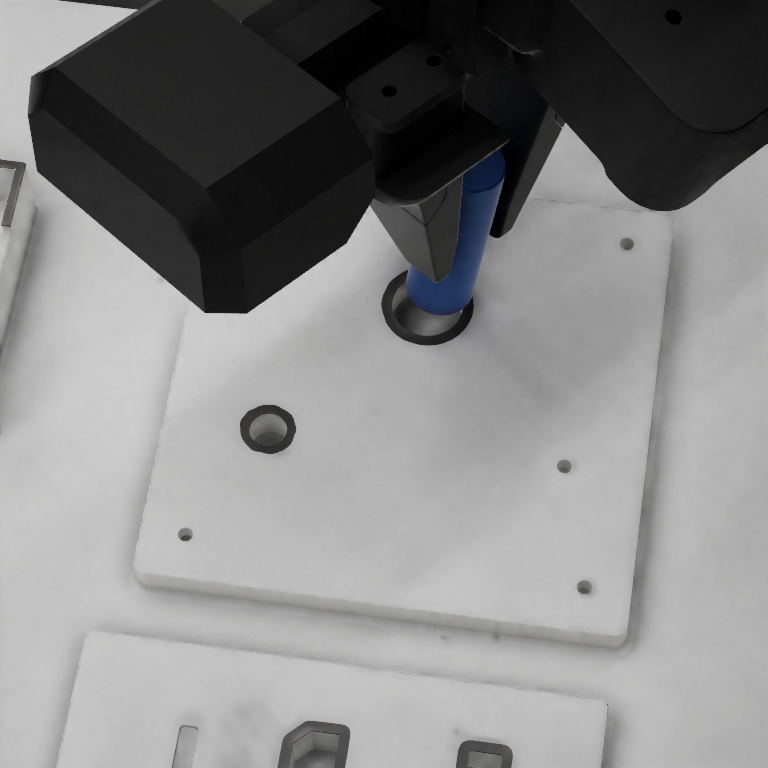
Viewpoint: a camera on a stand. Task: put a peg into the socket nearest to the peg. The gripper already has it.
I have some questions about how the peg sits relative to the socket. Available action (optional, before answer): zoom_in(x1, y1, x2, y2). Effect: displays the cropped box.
zoom_in(270, 110, 560, 400)
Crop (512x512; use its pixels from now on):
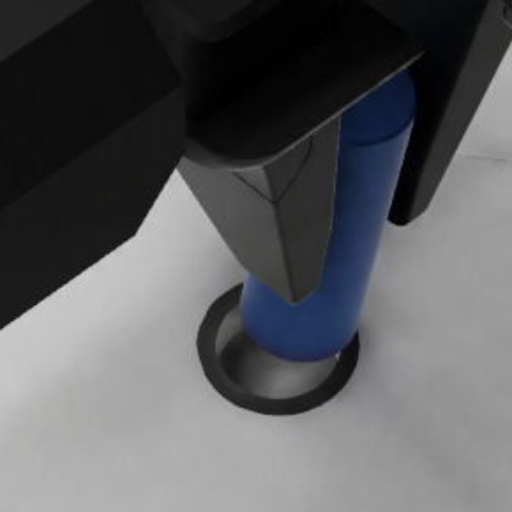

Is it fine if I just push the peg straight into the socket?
No. Tilt the peg's top 7° left and 3° closer to the camera, pivoting on its leading end. Shift the peg 0.27 cm left and 0.34 cm closer to the camera. Then slide it straight in.

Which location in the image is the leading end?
(298, 314)

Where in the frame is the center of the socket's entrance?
(277, 344)

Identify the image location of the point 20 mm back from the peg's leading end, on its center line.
(318, 230)

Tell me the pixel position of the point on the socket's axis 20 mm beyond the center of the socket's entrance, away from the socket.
(278, 267)

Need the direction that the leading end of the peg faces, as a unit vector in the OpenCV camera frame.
[-0.11, 0.51, 0.85]

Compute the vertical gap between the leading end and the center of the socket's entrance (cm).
0.21

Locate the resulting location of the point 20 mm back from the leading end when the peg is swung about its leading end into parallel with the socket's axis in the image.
(300, 236)

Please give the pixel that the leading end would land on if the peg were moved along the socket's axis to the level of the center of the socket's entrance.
(298, 322)

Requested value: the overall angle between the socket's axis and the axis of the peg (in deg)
7
